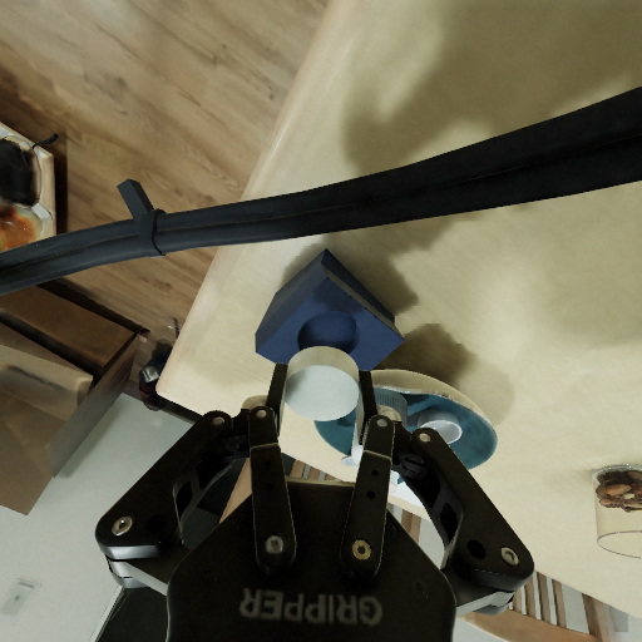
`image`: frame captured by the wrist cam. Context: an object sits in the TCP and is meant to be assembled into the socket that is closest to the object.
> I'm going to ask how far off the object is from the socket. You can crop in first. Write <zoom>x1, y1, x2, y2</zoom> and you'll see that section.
<zoom>210, 260, 390, 440</zoom>
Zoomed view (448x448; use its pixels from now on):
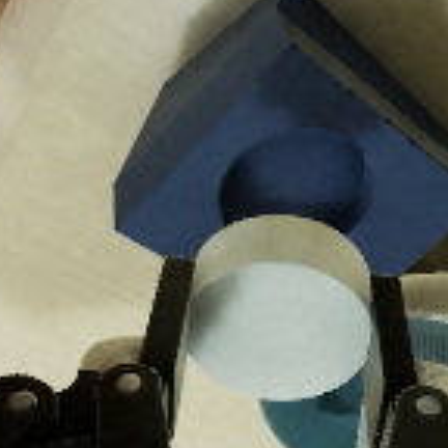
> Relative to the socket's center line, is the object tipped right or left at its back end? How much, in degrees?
Left, 12°
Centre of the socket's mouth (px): (297,195)
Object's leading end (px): (280,286)
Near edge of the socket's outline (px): (278,131)
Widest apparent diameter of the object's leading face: 180 px
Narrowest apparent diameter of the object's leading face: 135 px
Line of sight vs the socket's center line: 38°
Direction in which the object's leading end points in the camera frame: [0.04, -0.54, 0.84]
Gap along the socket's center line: 35.7 mm
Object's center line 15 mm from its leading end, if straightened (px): (292,330)
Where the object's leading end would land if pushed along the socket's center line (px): (256,200)
